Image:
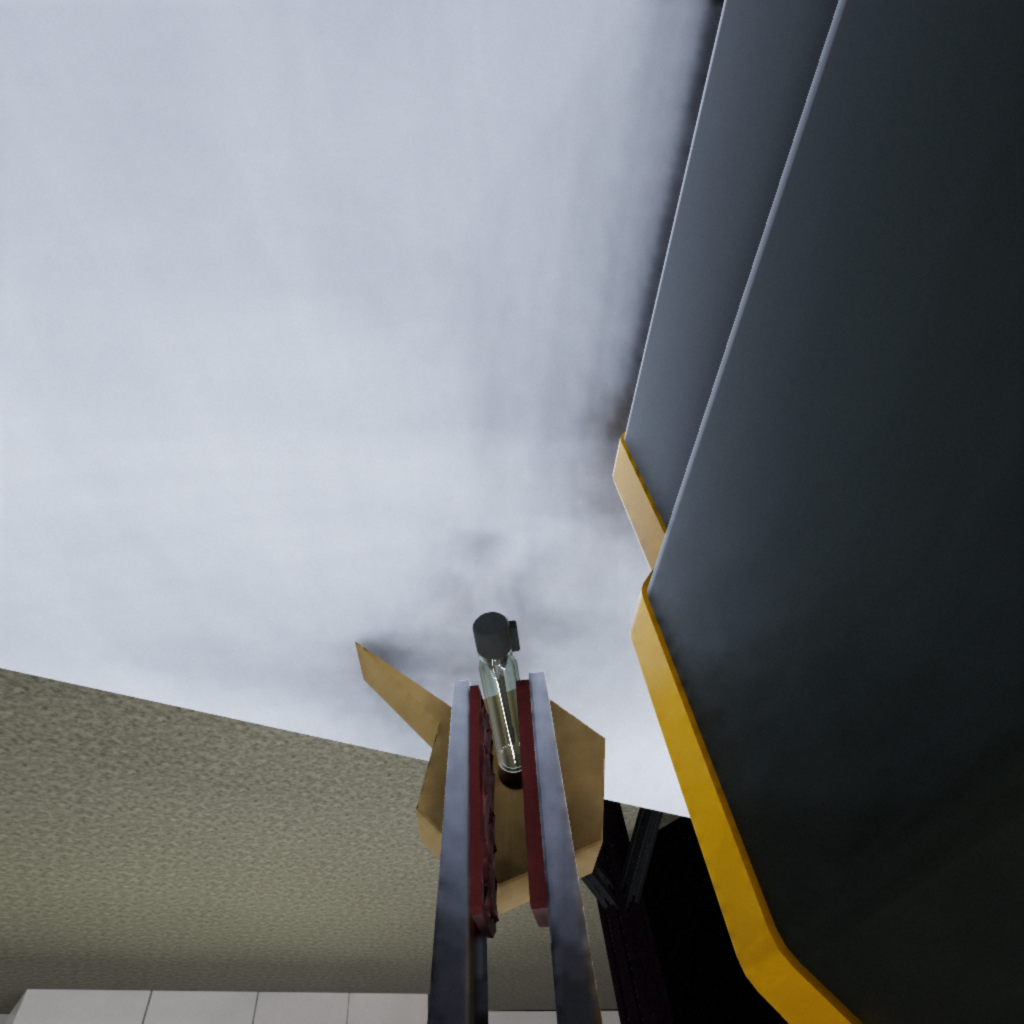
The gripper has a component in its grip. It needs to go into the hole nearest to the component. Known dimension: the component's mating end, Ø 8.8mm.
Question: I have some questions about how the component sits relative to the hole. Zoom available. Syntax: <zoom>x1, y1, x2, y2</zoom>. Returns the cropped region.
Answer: <zoom>460, 650, 600, 790</zoom>
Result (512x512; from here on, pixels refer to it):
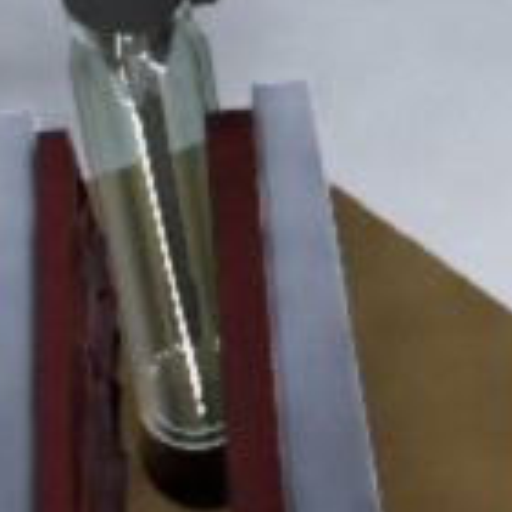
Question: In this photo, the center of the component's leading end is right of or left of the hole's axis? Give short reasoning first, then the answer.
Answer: Leading end at (199, 395), hole at (204, 442)
Gap along the axis ≈ 7.9 mm
Pushed straight in, it lands at (195, 448)
Its miss has a component of 8.5 px left
Scale that way ≈ 13.72 px/mm
Offset = 8.5 / 13.72 = 0.6 mm
Final answer: left
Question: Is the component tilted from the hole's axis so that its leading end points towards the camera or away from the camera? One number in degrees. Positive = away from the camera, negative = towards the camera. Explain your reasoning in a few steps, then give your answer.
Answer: If it were straight, the component would be seen about 27° from end-on
It's seen about 34° from end-on
Its back end leans 34 - 27 = 7° away from the camera, so its leading end points towards the camera
Final answer: -7
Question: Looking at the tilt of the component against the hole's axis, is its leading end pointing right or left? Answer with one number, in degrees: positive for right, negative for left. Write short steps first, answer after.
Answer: Leading end at (199, 395)
30 mm back along its center line: (147, 106)
If it were straight, that would be at (216, 157)
The difference has a component of 73.9 px left
At about 16.16 px/mm, that's 73.9 / 16.16 = 4.6 mm
Its back end leans asin(4.6 / 30) = 9° that way, so its leading end points right
Final answer: 9
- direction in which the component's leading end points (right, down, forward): [0.11, 0.84, 0.53]
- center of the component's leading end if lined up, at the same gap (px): (208, 389)
